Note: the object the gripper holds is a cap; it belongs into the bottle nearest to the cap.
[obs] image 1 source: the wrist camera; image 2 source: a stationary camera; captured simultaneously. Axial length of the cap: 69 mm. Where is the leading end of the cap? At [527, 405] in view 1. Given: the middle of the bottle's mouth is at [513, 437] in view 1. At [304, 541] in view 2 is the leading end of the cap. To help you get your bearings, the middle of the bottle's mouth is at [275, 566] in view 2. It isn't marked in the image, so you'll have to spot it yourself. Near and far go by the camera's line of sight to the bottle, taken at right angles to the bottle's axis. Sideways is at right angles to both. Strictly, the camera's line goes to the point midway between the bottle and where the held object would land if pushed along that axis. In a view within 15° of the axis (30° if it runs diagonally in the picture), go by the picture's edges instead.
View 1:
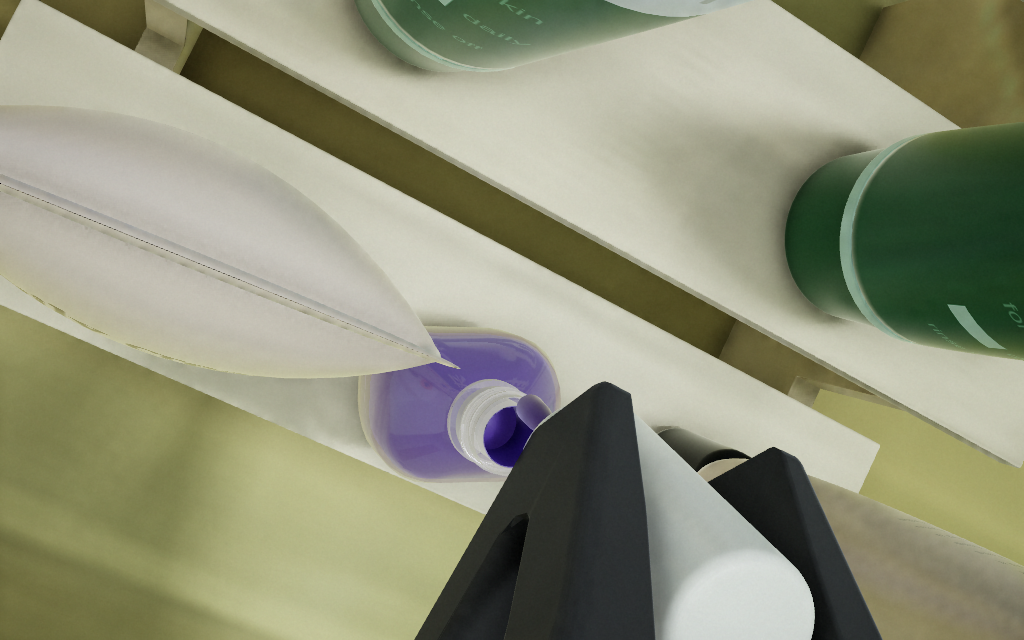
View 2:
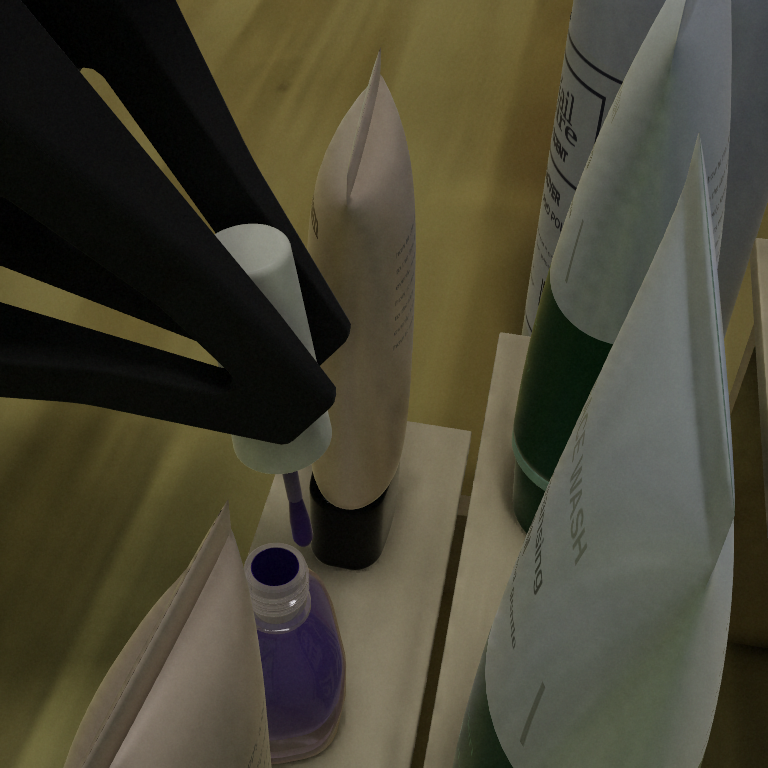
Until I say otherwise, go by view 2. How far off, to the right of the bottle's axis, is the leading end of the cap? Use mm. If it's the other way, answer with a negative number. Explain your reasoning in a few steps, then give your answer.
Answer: Leading end at [304, 541], bottle at [275, 566]
Gap along the axis ≈ 6.0 mm
Pushed straight in, it lands at [304, 560]
Its miss has a component of 29.6 px to the right
Scale that way ≈ 5.2 px/mm
Offset = 29.6 / 5.2 = 5.7 mm
Answer: 5.7

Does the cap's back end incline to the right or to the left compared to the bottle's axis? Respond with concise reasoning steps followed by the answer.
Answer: Leading end at [304, 541]
50 mm back along its center line: [263, 341]
If it were straight, that would be at [299, 346]
The difference has a component of 36.5 px to the left
At about 6.24 px/mm, that's 36.5 / 6.24 = 5.8 mm
Its back end leans asin(5.8 / 50) = 7° that way, so its leading end points to the right
Answer: left

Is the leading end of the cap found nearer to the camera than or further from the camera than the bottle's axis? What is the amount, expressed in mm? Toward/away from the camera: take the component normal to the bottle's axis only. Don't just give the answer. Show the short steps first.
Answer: View 2: leading end at [304, 541], bottle at [275, 566]
View 1: leading end at [527, 405], bottle at [513, 437]
Let g be the gap along the axis, d the offset away from view 2's camera, and s the offset to the right in view 2
s ≈ 5.7 mm
In view 2 it looks 4.3 mm out along the axis: 0.6 g + 0.8 d - 0.02 s = 4.3
In view 1 it looks -0.8 mm out along the axis: 0.36 g - 0.86 d - 0.36 s = -0.8
Solving: g = 6.0 mm, d = 1.0 mm
Answer: 1.0 mm further

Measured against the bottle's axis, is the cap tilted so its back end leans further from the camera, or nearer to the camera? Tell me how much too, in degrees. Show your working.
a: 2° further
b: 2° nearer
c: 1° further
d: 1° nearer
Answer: Leading end at [304, 541]
50 mm back along its center line: [263, 341]
If it were straight, that would be at [299, 346]
The difference has a component of 8.0 px further from the camera
At about 4.18 px/mm, that's 8.0 / 4.18 = 1.9 mm
Its back end leans asin(1.9 / 50) = 2° that way, so its leading end points nearer to the camera
Answer: a

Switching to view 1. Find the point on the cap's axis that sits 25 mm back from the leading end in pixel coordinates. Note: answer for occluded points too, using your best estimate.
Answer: [580, 462]

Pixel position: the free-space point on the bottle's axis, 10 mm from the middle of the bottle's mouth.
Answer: [535, 451]

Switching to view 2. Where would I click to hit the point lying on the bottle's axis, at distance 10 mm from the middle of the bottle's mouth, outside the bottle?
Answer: [273, 533]

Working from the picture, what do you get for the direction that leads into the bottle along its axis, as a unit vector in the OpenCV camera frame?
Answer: [-0.03, 0.72, 0.70]

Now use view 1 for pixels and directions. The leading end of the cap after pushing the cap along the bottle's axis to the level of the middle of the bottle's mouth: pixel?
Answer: [514, 398]
